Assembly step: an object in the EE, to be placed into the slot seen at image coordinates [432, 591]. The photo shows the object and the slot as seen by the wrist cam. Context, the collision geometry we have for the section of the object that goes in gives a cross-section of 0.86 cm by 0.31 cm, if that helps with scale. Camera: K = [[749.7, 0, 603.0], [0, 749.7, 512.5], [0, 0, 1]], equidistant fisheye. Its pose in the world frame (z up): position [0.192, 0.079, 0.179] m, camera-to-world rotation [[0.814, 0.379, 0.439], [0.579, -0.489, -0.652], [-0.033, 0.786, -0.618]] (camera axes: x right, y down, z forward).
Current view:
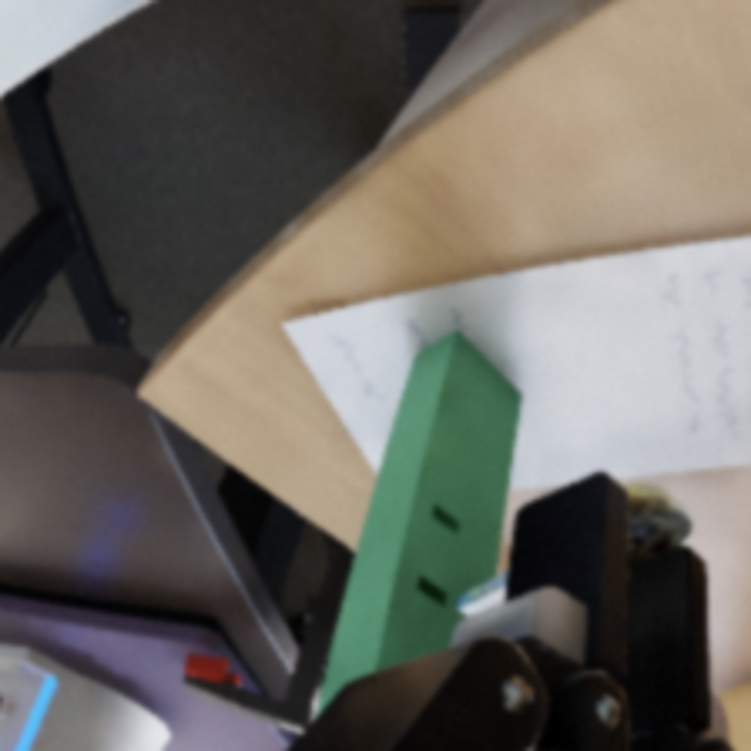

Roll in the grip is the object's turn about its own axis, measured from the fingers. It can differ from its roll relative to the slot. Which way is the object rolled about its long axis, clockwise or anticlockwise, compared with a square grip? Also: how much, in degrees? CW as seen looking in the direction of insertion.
Hard to tell from this view: somewhere between 17° clockwise and 16° anticlockwise. I'd look again from closer, or from another side.
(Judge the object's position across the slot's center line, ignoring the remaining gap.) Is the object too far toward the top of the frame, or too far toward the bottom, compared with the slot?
Too far toward the bottom
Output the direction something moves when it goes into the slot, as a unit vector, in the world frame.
[-0.36, -0.93, 0.00]
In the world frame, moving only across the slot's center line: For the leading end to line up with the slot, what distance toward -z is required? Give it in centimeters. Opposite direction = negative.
0.85
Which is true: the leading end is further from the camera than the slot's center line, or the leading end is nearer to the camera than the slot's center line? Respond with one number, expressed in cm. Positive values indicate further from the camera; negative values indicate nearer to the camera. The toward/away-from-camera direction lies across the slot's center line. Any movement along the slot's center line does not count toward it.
-0.51
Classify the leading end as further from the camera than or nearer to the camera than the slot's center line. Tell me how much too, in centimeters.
0.51 cm nearer
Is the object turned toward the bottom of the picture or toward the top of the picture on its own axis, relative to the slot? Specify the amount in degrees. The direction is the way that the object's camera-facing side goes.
Hard to tell from this view: somewhere between 11° up and 23° down. I'd look again from closer, or from another side.
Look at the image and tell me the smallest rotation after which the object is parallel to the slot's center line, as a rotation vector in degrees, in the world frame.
[5, -2, -3]
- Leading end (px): [470, 609]
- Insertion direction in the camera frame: [-0.83, 0.32, 0.45]
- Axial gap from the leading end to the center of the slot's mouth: 1.33 cm
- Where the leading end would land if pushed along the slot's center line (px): [428, 623]
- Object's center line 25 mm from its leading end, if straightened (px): [562, 577]
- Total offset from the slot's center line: 0.85 cm
